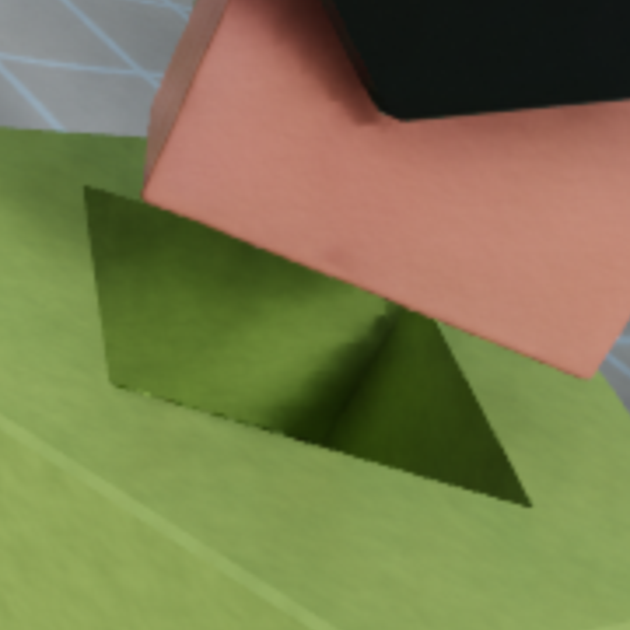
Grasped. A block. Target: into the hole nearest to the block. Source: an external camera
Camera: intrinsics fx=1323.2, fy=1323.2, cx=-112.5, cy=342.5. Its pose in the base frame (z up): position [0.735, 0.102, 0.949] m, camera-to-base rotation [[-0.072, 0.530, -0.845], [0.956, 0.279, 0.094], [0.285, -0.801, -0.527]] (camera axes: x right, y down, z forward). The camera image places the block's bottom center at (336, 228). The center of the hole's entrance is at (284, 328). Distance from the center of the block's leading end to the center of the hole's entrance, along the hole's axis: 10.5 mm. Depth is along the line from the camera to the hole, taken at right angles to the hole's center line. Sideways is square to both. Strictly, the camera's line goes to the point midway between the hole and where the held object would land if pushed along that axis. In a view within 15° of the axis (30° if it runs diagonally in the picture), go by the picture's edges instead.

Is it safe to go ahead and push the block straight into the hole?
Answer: No. Tilt the block's tail end 8° towards the camera, pivoting on its bottom. Roll it 11° counterclockwise, as seen from its tail end. Then push it straight in.
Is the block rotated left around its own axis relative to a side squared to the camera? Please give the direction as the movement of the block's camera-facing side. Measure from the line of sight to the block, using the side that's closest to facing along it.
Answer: no
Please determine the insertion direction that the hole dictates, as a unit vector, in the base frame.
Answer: [0.00, 0.00, -1.00]
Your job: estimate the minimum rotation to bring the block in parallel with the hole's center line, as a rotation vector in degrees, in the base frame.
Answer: [2, 8, 0]
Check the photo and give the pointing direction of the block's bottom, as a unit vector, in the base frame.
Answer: [0.14, -0.03, -0.99]
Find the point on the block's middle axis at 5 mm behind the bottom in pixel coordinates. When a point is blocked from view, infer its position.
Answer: (364, 174)
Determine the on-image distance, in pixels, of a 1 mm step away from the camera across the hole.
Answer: 4.7
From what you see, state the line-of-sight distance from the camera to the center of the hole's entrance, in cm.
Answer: 12.2 cm
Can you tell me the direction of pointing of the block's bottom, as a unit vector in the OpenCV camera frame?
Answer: [-0.32, 0.86, 0.40]
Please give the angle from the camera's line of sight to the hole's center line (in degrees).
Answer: 66
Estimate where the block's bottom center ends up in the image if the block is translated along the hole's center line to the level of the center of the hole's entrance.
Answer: (281, 328)
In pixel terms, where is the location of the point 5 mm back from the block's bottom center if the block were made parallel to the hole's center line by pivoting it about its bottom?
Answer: (365, 176)
